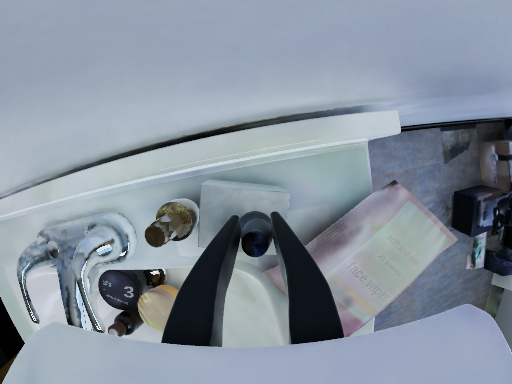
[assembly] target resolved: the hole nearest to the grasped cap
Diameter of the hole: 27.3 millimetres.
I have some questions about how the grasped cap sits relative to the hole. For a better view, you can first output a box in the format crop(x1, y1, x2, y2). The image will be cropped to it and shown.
crop(220, 170, 320, 270)
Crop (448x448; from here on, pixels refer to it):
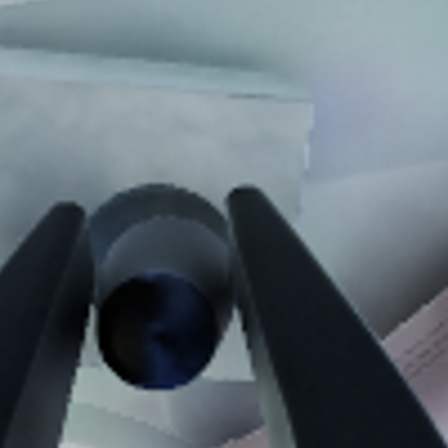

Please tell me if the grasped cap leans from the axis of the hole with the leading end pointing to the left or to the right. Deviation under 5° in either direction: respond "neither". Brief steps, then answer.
Leading end at (169, 284)
30 mm back along its center line: (158, 324)
If it were straight, that would be at (166, 352)
The difference has a component of 9.4 px to the left
At about 7.23 px/mm, that's 9.4 / 7.23 = 1.3 mm
Its rear end leans asin(1.3 / 30) = 2° that way, so its leading end points to the right
Final answer: neither

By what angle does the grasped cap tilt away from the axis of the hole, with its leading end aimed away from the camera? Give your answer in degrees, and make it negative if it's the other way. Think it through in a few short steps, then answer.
Leading end at (169, 284)
30 mm back along its center line: (158, 324)
If it were straight, that would be at (166, 352)
The difference has a component of 26.4 px nearer to the camera
At about 6.69 px/mm, that's 26.4 / 6.69 = 3.9 mm
Its rear end leans asin(3.9 / 30) = 7° that way, so its leading end points further from the camera
Final answer: 7

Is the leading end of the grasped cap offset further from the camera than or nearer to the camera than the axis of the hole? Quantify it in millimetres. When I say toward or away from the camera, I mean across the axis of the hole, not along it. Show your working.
Leading end at (169, 284), hole at (157, 262)
Gap along the axis ≈ 5.6 mm
Pushed straight in, it lands at (170, 274)
Its miss has a component of 10.9 px further from the camera
Scale that way ≈ 5.62 px/mm
Offset = 10.9 / 5.62 = 1.9 mm
Final answer: 1.9 mm further

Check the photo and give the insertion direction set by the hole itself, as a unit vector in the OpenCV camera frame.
[0.02, -0.16, 0.99]

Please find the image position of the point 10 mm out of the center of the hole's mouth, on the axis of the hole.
(156, 281)
